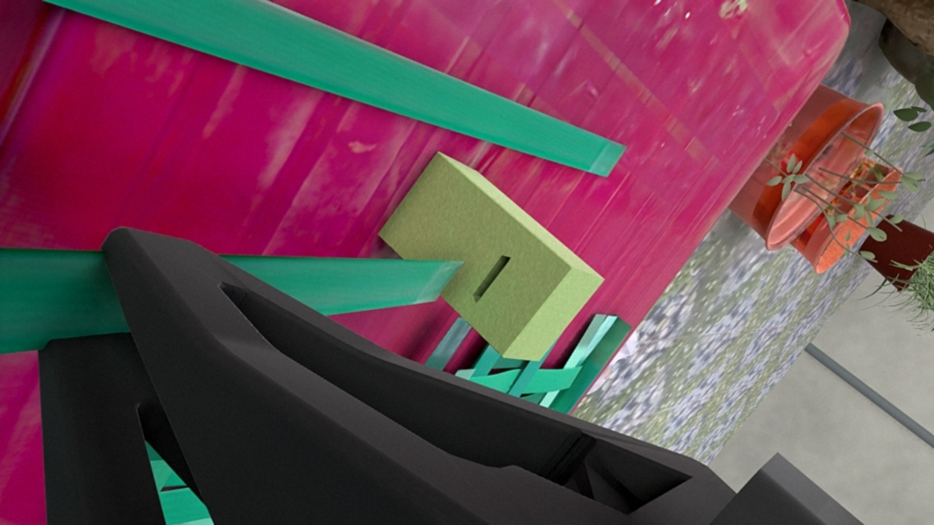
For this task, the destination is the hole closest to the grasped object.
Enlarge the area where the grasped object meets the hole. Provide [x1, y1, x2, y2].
[340, 170, 570, 400]
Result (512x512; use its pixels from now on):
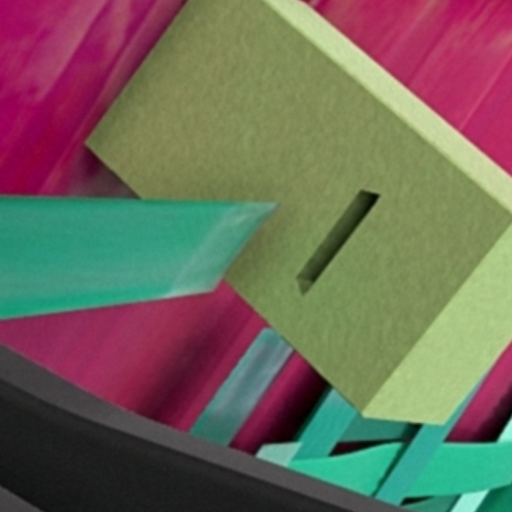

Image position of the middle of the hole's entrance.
(334, 240)

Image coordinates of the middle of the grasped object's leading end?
(245, 246)

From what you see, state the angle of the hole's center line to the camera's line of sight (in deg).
28°

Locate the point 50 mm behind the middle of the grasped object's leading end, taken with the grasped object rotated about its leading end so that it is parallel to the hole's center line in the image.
(25, 190)

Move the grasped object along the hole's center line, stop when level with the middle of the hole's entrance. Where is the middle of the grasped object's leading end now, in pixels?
(255, 248)

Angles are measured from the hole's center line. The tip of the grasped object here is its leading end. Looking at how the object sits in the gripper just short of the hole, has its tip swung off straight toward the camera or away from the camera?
Its tip has swung 14° away from the camera.

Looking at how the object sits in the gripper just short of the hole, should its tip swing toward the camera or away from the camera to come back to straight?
Its tip should swing 14° toward the camera.

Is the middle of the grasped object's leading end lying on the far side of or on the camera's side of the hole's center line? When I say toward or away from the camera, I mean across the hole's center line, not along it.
Far side

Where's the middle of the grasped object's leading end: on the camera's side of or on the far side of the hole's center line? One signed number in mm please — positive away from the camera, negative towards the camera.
11.5
